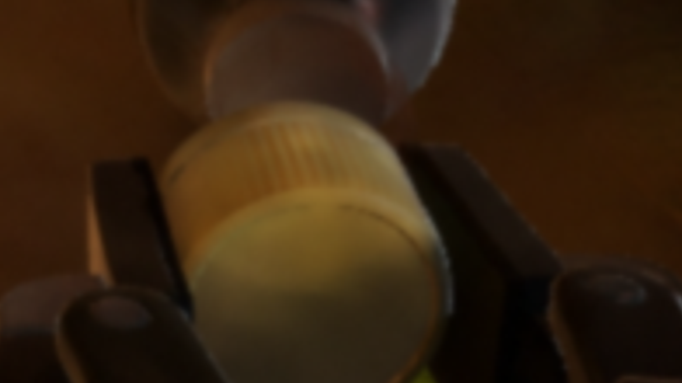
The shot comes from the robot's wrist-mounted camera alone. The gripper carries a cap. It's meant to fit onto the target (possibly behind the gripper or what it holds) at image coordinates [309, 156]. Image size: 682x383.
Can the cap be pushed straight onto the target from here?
Not yet. Swing the cap's tail end 8.6° left, pivoting on its leading end. Move the cap 4.8 mm right and 1.5 mm toward the camera. Then guide it straight on.
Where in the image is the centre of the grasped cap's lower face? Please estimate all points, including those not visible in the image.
(276, 224)
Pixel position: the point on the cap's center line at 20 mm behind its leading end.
(310, 319)
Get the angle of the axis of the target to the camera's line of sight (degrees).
28.1°
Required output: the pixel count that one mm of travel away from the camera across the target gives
6.8
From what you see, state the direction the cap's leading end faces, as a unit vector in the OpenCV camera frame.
[-0.02, -0.44, 0.90]
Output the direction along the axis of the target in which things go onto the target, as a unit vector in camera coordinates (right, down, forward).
[0.13, -0.44, 0.89]
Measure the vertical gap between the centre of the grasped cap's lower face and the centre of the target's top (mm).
14.4 mm
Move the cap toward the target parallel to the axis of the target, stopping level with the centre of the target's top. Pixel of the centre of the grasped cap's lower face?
(273, 168)
